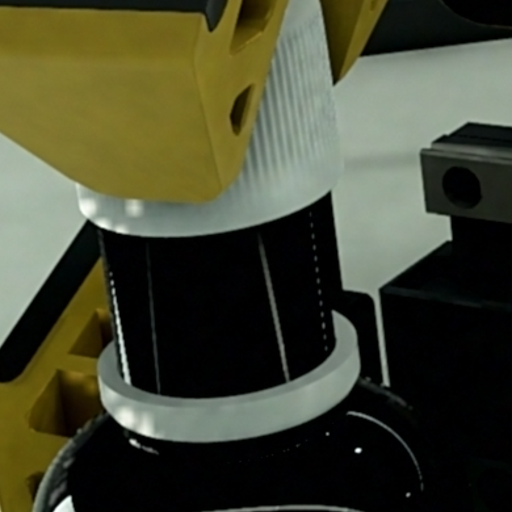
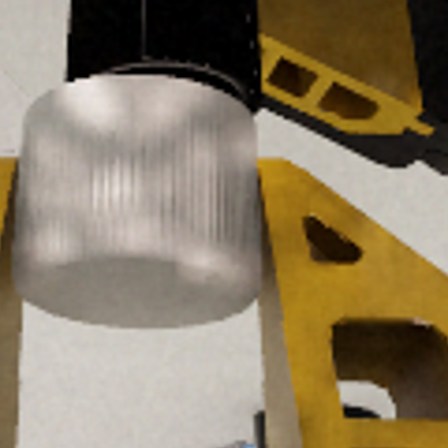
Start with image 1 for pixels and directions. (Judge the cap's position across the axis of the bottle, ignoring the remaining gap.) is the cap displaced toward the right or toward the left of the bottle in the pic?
toward the right

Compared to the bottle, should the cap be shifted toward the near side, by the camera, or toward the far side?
Toward the far side, 3 mm.
